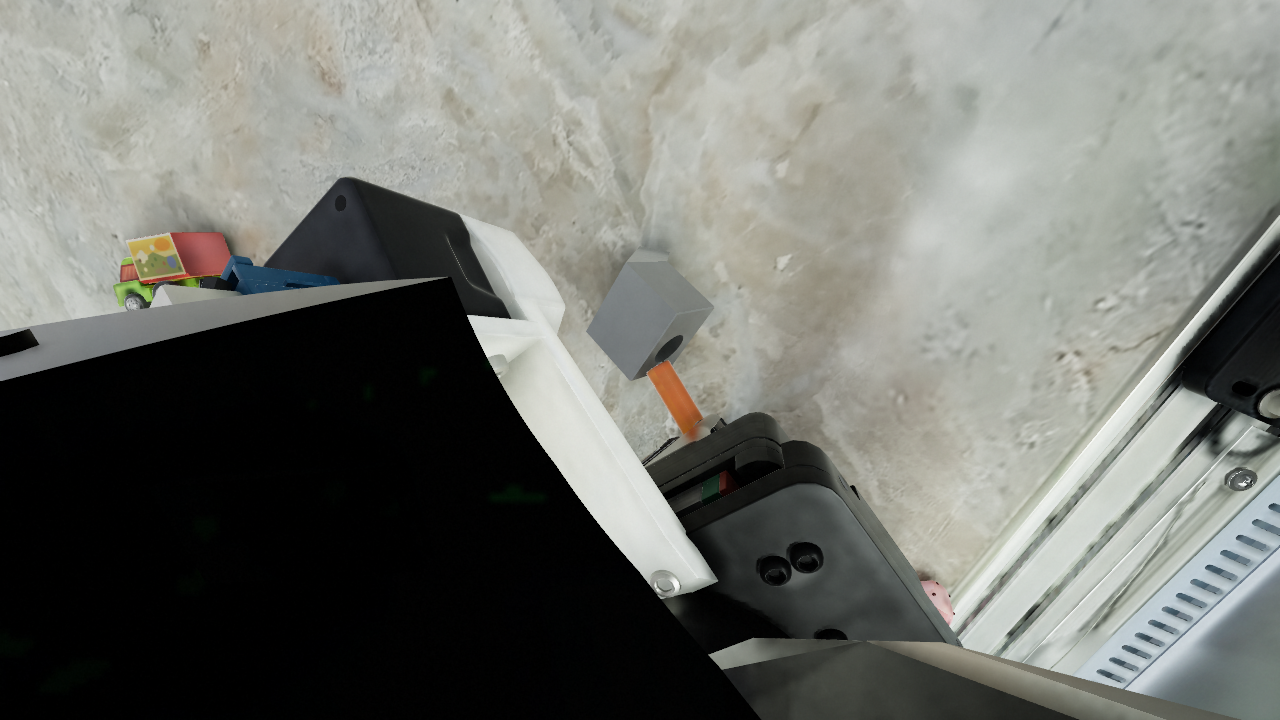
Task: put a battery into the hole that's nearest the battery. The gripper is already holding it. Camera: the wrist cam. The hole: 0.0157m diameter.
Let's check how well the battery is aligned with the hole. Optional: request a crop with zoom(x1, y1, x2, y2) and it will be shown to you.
zoom(580, 300, 730, 450)
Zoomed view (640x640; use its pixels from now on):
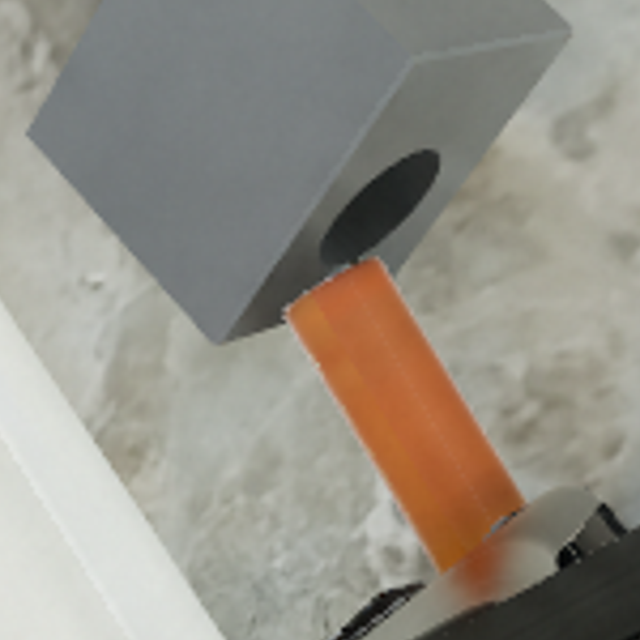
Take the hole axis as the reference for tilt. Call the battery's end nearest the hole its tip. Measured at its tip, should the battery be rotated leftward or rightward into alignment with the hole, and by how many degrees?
Leftward, 12°
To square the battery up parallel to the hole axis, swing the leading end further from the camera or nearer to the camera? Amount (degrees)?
further, 14°
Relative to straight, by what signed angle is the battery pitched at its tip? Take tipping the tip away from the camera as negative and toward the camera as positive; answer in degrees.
+14°
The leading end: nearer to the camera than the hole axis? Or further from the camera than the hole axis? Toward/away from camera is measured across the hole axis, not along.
nearer
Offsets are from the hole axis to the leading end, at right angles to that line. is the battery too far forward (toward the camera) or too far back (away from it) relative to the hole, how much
too far forward, 7.5 mm
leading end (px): [327, 280]
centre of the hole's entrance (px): [379, 209]
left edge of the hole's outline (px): [320, 264]
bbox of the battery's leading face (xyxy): [279, 251, 375, 309]
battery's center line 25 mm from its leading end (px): [467, 512]
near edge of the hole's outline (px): [362, 188]
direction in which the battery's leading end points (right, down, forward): [-0.51, -0.85, 0.10]
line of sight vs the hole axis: 71°
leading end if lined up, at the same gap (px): [407, 238]
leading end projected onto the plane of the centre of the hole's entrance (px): [299, 250]
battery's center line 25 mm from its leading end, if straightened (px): [509, 475]
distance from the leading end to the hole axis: 11.1 mm
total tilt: 18°
